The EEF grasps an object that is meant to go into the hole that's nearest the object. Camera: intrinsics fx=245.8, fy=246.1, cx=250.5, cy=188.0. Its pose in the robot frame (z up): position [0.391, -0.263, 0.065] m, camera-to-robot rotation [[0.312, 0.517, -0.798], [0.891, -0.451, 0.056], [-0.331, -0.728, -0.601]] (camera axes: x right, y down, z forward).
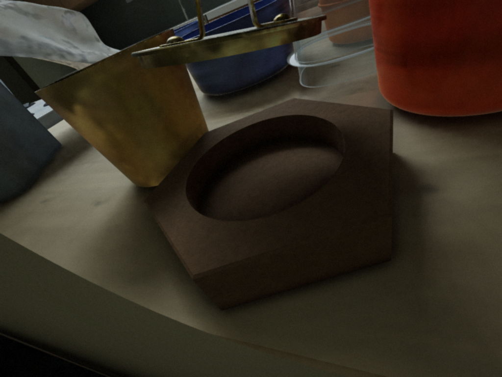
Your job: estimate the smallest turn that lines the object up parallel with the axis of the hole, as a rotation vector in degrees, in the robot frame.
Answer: [11, 3, 0]

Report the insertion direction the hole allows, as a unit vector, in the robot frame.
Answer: [0.00, 0.00, -1.00]

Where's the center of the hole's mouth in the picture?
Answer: (260, 157)

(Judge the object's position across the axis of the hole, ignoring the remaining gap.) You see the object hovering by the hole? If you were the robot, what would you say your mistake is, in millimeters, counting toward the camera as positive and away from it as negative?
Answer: -11.7 mm

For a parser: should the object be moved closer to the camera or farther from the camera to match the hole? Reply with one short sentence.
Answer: It should be moved closer to the camera.

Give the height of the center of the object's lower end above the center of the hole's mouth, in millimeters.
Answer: 34.3 mm

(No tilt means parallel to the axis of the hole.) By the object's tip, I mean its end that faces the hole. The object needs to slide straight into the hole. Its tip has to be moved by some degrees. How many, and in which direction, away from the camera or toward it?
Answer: 5 degrees, away from the camera.

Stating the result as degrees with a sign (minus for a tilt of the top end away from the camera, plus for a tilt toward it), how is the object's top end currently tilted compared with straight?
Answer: -5°

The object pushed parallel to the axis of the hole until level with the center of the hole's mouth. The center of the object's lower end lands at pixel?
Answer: (264, 139)

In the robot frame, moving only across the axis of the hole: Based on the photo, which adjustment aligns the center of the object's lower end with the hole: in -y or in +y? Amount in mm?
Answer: -y, 5.9 mm

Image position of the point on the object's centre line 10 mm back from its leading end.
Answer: (225, 9)

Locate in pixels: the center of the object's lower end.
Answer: (232, 48)

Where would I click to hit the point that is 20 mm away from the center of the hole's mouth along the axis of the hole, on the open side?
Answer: (240, 106)

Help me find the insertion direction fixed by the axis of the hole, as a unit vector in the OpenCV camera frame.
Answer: [0.33, 0.73, 0.60]

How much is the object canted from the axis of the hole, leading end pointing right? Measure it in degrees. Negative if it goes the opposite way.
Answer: -11

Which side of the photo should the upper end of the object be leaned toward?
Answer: The left.

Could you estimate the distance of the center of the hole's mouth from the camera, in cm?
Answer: 9.1 cm

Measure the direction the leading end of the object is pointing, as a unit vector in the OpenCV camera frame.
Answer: [0.16, 0.83, 0.54]
